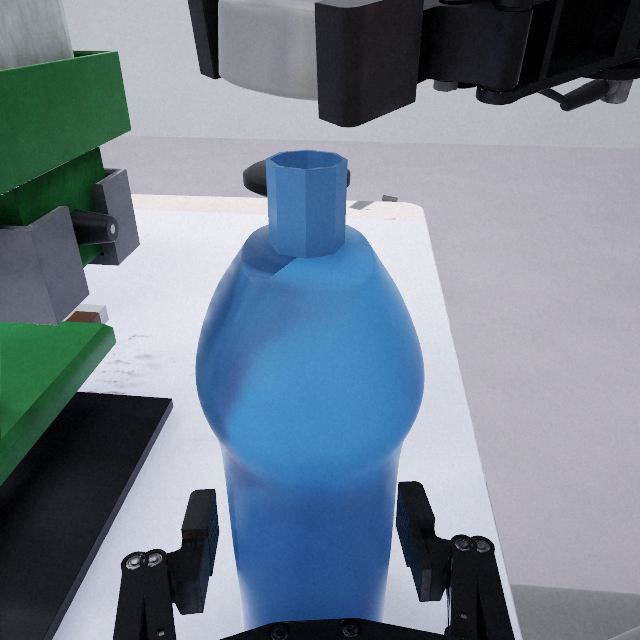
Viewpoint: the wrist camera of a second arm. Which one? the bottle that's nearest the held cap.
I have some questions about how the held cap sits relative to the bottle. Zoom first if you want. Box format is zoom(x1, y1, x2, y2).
zoom(90, 0, 390, 300)
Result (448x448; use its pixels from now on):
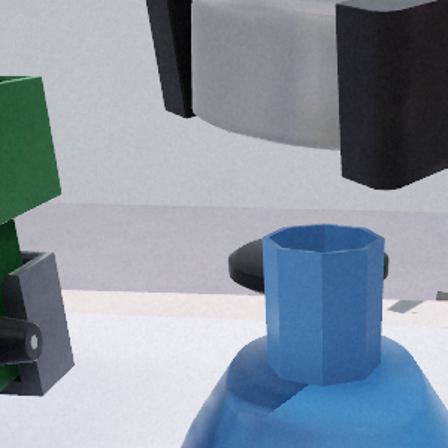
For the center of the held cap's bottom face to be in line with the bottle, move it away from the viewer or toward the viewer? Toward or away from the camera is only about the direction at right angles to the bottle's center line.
away
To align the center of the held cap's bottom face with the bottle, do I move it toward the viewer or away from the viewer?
away
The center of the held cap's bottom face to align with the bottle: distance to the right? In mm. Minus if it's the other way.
1
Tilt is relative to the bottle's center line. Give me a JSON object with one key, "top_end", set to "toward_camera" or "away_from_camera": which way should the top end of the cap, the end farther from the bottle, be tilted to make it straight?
{"top_end": "away_from_camera"}
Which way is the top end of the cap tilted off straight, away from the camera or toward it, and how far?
Toward the camera, 4.3 degrees
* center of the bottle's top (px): (323, 237)
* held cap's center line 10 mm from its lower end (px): (322, 39)
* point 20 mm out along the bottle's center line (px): (322, 89)
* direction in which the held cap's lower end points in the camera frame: [-0.10, 0.81, 0.57]
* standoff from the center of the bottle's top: 16 mm
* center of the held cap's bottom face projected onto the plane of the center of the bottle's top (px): (317, 240)
